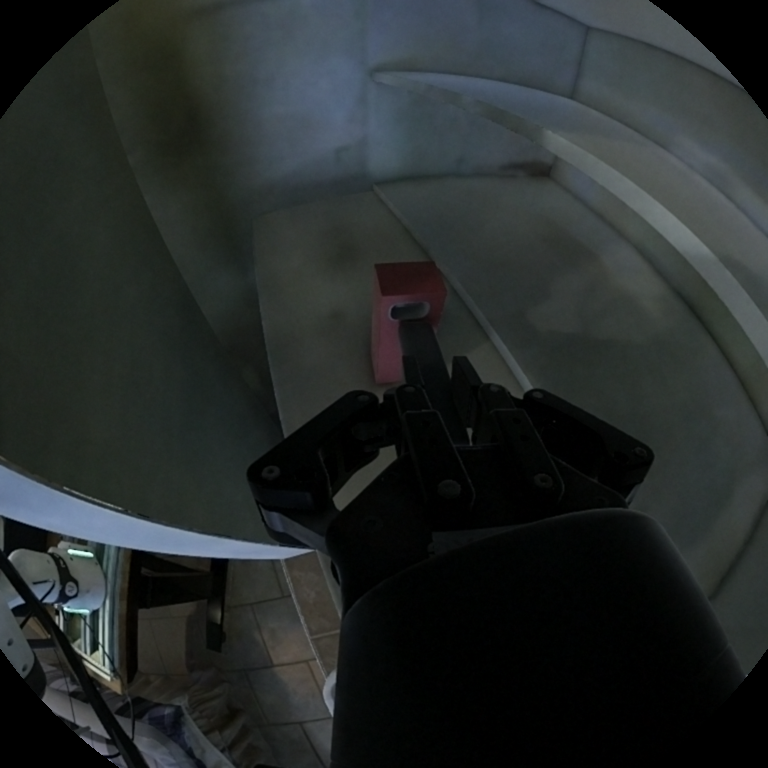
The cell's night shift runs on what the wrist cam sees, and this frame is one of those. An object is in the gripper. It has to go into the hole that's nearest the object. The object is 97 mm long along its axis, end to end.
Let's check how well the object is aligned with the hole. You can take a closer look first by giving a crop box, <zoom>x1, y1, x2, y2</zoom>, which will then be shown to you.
<zoom>330, 270, 510, 450</zoom>
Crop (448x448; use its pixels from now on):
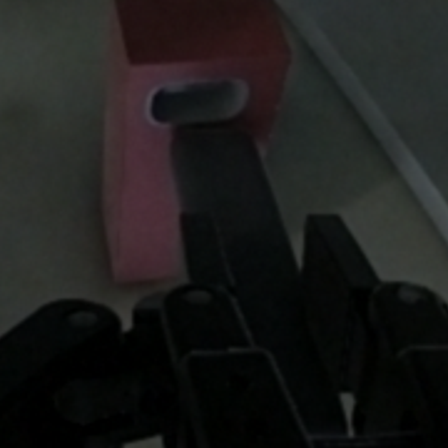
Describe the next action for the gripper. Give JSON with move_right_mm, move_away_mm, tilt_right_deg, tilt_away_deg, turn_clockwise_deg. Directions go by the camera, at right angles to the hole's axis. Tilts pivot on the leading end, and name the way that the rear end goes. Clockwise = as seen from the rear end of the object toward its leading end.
{"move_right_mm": 0.0, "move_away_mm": -14.1, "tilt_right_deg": 0, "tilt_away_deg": 11, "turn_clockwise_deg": 0}
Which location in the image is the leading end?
(209, 142)
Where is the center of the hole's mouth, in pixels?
(197, 102)
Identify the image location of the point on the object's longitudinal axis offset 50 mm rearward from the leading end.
(248, 281)
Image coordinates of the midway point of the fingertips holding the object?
(259, 257)
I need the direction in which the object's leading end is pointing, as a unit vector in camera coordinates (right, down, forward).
[-0.11, -0.75, 0.65]
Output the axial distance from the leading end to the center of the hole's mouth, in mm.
3 mm
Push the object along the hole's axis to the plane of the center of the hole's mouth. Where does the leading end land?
(207, 135)
